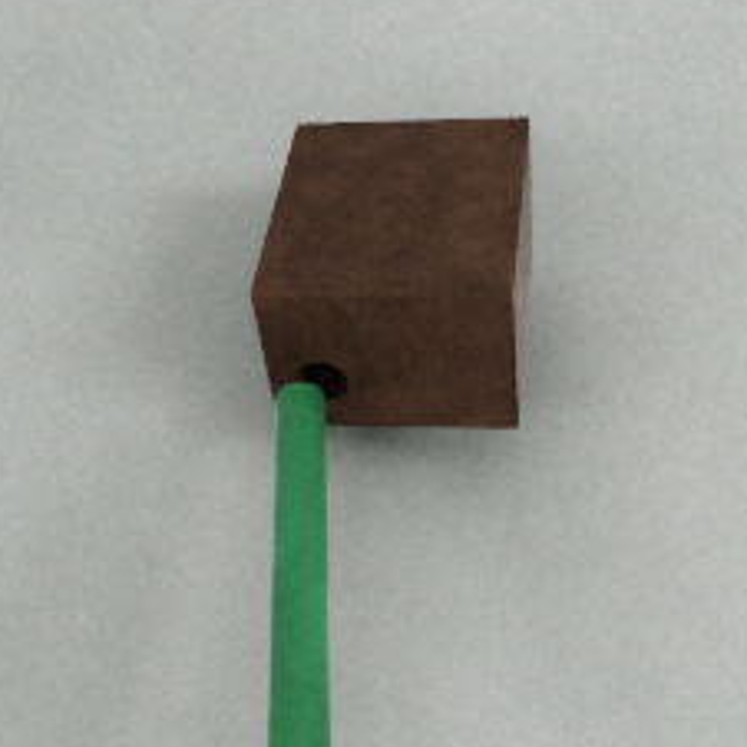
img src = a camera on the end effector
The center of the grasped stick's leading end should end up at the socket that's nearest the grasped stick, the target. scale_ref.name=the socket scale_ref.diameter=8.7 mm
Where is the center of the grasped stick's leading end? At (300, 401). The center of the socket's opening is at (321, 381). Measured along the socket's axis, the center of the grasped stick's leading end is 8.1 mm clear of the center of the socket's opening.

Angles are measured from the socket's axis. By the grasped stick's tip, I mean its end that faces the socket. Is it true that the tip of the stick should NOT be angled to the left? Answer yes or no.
yes

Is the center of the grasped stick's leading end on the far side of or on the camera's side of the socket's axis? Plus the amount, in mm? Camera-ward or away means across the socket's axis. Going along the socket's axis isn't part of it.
Camera's side, 3 mm

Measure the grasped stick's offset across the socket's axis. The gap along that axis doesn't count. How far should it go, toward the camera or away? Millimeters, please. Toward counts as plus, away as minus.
-3 mm

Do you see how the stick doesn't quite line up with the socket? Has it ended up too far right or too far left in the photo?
It's ended up too far left.

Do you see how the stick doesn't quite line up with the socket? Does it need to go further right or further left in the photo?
It needs to go further right.

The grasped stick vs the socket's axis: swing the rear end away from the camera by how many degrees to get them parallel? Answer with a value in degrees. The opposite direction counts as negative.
8

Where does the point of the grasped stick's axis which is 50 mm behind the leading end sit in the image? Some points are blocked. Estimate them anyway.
(301, 638)

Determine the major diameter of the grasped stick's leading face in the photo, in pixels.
49 px

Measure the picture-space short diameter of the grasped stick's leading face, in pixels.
38 px

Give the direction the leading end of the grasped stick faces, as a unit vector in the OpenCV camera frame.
[0.00, -0.67, 0.75]

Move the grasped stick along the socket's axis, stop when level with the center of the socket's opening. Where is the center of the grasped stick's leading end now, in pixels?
(308, 366)

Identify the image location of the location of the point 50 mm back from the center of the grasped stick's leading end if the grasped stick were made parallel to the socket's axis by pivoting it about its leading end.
(241, 662)

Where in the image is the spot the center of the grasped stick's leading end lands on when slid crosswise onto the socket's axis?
(314, 416)

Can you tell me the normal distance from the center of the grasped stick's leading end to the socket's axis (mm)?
4 mm
